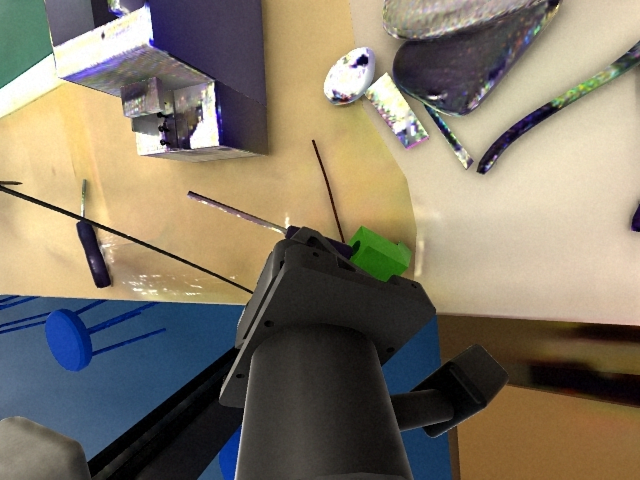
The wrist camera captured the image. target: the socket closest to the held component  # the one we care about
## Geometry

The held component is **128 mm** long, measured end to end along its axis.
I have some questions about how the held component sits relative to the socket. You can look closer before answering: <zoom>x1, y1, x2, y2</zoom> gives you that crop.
<zoom>310, 210, 410, 310</zoom>
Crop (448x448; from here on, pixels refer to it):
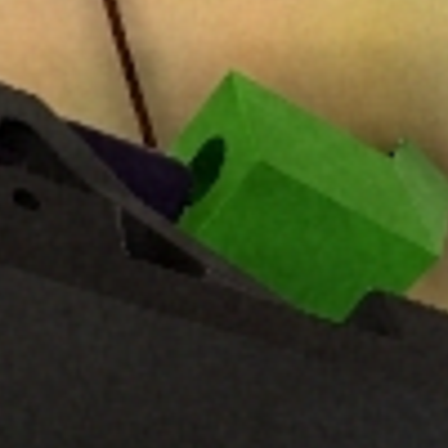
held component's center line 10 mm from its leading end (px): [134, 179]
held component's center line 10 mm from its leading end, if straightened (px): [137, 173]
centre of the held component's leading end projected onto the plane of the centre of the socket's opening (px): [189, 200]
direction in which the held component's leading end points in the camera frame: [0.91, 0.33, 0.27]
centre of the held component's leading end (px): [182, 197]
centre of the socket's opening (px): [203, 170]
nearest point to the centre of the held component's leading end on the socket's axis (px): [196, 166]
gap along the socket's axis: 1.6 mm
